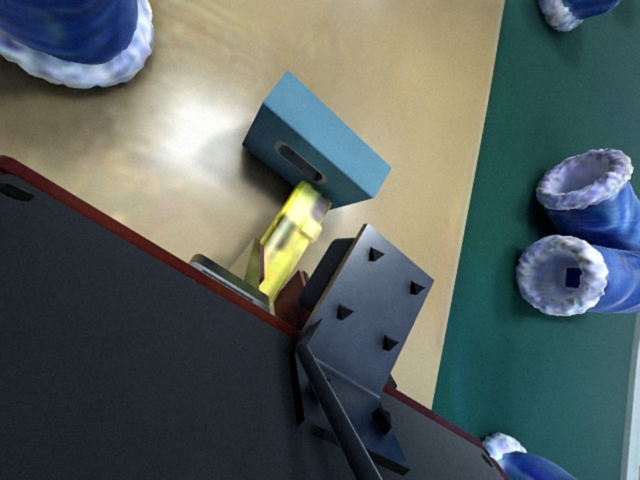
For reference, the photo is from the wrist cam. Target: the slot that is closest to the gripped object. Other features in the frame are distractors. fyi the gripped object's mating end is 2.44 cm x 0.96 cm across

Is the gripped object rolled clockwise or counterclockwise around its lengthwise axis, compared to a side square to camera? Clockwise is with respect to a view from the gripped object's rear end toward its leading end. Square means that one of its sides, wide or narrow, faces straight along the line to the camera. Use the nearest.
Clockwise
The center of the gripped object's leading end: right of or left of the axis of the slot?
Right
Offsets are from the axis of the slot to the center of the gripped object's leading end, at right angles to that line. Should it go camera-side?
Yes.
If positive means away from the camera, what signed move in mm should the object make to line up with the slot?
-14.9 mm
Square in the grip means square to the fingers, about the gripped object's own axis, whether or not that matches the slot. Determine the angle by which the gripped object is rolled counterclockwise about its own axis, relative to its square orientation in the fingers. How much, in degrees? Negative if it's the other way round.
-1
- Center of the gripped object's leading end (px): [316, 191]
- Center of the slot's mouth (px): [300, 164]
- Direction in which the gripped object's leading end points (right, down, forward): [0.49, -0.83, 0.25]
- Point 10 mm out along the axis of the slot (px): [291, 177]
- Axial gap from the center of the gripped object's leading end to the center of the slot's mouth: 2.3 mm
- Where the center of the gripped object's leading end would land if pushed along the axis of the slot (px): [318, 189]
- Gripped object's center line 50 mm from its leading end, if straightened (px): [272, 259]
